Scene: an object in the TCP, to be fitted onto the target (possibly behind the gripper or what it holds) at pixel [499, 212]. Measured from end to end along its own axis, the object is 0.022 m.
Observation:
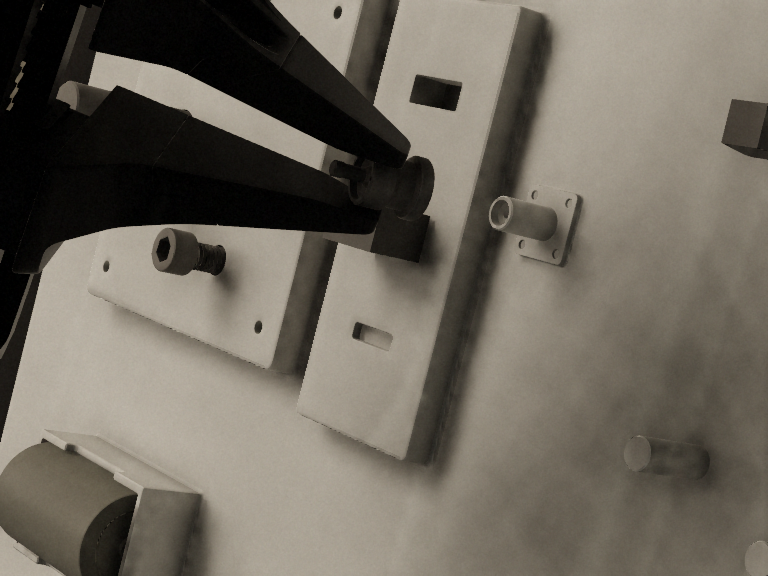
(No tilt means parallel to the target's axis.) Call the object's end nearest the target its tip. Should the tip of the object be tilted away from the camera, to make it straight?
Yes
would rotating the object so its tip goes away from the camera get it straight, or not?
yes
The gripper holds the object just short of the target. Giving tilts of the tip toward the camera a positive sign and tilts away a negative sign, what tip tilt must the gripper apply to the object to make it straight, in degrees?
-14°
